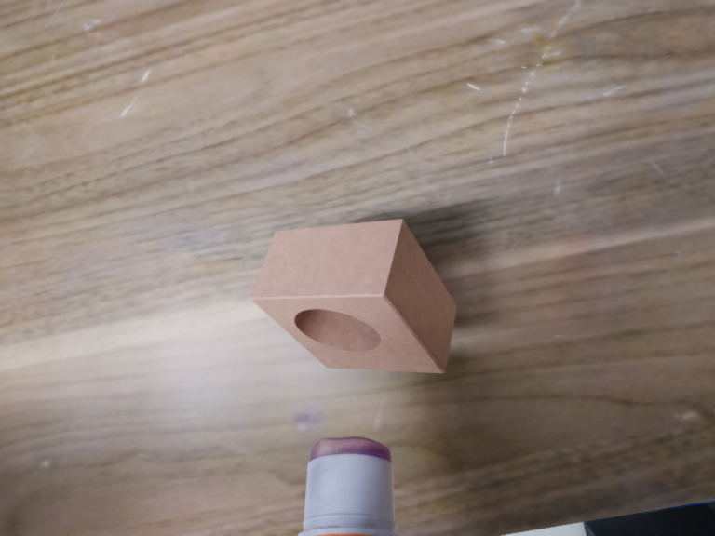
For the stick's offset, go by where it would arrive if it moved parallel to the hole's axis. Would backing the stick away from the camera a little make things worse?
Yes
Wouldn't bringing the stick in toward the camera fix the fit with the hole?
Yes
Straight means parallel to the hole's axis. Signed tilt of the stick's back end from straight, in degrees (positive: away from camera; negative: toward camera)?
-5°
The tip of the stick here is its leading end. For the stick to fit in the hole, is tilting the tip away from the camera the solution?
No
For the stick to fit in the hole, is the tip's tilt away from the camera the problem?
Yes
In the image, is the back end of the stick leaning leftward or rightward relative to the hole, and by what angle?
Rightward, 13°
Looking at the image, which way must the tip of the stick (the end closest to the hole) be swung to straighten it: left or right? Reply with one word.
right
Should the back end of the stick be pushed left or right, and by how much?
Left, 13°
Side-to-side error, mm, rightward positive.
12.6 mm
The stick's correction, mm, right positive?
-12.6 mm
